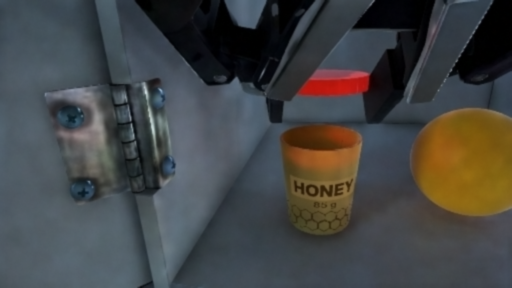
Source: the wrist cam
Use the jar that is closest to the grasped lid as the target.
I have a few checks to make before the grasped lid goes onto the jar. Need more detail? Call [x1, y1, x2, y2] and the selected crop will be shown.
[220, 10, 400, 190]
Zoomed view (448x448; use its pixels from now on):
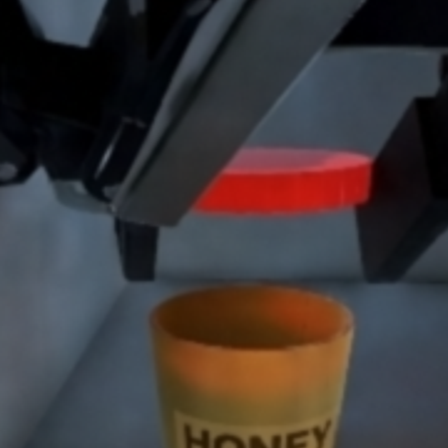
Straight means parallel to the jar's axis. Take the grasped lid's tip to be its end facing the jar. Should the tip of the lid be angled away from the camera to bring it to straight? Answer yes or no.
yes
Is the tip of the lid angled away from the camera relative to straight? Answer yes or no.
no
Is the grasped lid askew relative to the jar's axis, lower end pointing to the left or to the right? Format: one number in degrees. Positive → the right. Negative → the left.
-1.0
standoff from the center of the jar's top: 25.5 mm
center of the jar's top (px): (249, 314)
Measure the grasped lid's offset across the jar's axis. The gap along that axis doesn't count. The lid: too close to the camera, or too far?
Too far
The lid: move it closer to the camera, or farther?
Closer
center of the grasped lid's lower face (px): (251, 194)
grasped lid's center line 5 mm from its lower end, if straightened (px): (252, 171)
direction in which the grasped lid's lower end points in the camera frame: [0.03, 0.95, 0.32]
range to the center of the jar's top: 17.9 cm
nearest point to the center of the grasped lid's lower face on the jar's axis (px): (251, 201)
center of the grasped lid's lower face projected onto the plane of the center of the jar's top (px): (249, 303)
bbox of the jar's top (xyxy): [149, 285, 355, 351]
